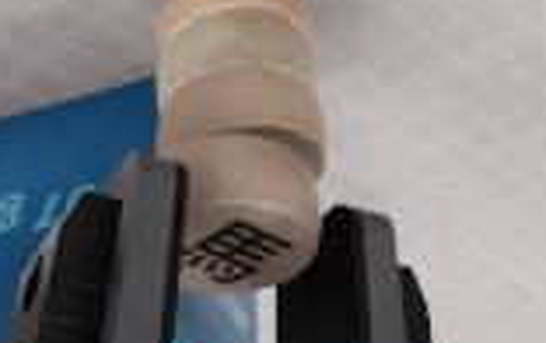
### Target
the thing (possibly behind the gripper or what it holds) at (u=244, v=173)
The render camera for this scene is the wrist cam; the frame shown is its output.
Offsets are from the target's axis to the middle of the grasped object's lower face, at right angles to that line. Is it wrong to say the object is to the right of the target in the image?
Yes
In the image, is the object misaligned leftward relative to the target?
Yes
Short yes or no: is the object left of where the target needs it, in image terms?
Yes
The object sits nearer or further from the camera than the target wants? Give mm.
Nearer, 2 mm.
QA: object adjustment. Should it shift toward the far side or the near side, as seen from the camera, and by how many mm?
Far side, 2 mm
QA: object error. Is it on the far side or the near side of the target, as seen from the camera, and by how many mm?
Near side, 2 mm
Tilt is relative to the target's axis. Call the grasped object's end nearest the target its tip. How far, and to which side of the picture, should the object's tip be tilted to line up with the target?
3.4° to the left
